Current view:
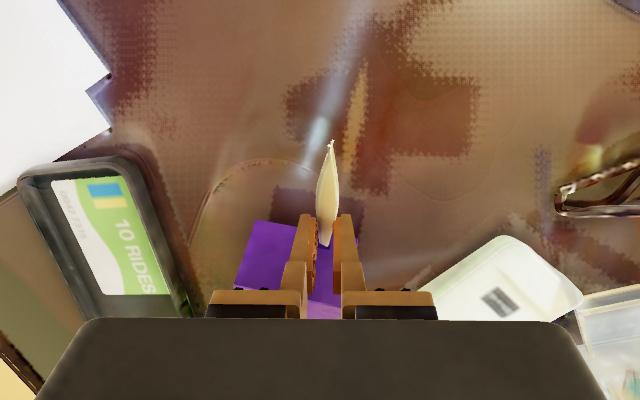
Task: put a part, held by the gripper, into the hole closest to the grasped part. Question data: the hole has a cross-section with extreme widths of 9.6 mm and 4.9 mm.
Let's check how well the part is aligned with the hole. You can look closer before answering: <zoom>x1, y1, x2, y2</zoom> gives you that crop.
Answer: <zoom>260, 190, 360, 290</zoom>
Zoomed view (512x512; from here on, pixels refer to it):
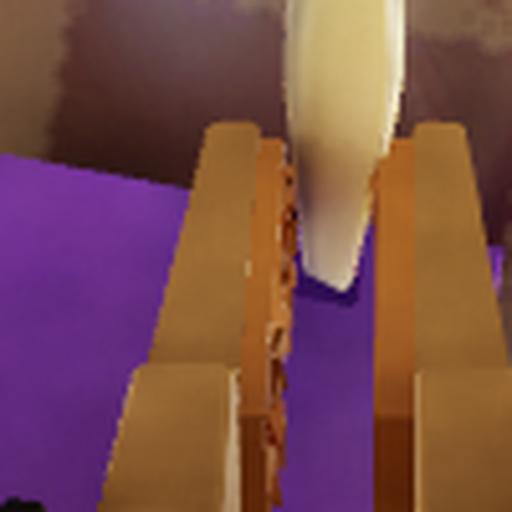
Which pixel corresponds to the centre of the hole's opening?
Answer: (313, 276)
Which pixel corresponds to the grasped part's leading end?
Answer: (327, 274)
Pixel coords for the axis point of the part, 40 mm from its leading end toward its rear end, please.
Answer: (345, 14)
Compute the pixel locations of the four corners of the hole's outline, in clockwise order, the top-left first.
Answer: (270, 245), (367, 263), (357, 308), (259, 289)
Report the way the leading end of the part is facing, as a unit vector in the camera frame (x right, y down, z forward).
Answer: [-0.03, 0.57, 0.82]
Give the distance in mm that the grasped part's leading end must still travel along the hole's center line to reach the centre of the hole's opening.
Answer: 16.5 mm
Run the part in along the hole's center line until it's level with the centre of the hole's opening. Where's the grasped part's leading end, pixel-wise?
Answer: (325, 355)
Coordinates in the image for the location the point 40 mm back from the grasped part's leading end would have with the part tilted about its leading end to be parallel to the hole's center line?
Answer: (331, 27)
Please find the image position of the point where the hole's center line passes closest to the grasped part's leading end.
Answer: (314, 192)
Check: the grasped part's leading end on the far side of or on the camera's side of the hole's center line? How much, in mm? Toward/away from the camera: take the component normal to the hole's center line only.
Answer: camera's side, 8.4 mm
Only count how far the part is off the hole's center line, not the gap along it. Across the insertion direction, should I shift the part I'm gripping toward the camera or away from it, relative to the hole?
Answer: I should shift it away from the camera.
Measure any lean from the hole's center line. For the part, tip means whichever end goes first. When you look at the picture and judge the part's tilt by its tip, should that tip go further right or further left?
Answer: The tip should go further right.
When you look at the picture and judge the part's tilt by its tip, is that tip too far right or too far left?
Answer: The tip is too far left.
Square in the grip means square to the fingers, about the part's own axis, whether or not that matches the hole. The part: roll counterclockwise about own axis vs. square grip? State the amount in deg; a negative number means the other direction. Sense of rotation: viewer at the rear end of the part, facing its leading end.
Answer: -27
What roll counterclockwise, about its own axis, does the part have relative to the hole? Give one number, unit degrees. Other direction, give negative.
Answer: -16
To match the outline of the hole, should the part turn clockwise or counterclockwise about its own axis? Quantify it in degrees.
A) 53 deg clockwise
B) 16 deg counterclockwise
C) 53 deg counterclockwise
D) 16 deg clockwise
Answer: B
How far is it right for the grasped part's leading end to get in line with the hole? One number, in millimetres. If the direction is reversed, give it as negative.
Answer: -1.3
